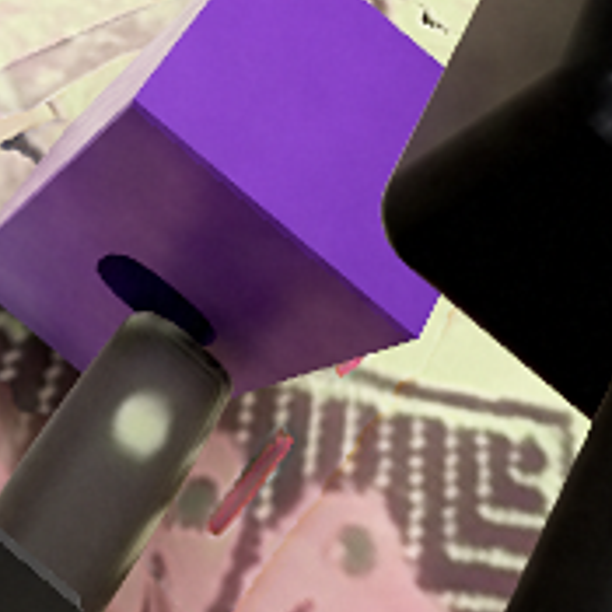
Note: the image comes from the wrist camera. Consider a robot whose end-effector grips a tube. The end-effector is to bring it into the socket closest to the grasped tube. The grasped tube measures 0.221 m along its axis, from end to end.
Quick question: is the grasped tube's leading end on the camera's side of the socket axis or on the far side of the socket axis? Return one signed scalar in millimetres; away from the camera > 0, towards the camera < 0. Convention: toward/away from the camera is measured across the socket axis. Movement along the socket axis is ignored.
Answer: 0.1
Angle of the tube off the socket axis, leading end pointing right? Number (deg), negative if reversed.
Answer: 0
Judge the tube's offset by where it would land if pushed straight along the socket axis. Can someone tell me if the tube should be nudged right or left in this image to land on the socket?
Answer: It should be nudged left.
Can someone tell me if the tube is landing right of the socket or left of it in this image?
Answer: It's landing right of it.
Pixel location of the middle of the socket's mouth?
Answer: (154, 301)
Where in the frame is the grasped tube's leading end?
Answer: (182, 348)
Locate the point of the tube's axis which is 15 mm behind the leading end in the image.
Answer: (124, 438)
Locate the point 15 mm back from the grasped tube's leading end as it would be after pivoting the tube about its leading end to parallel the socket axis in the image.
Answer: (125, 439)
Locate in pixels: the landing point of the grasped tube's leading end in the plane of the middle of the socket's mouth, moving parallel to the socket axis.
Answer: (194, 330)
